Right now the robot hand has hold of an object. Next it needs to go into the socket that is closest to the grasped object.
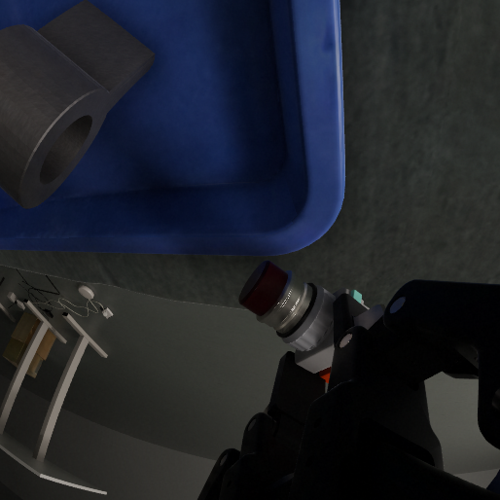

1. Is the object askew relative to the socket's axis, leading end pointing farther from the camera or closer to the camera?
farther
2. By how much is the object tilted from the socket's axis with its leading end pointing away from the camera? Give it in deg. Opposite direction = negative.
+10.6
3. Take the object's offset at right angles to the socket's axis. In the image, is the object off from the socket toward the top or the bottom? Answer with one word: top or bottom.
top
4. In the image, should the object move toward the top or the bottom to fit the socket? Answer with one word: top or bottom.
bottom
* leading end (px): (252, 280)
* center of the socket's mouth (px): (66, 149)
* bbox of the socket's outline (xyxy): [39, 115, 92, 184]
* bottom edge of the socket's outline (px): (42, 184)
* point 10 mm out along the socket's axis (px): (85, 165)
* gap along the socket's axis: 88 mm
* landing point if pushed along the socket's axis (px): (69, 143)
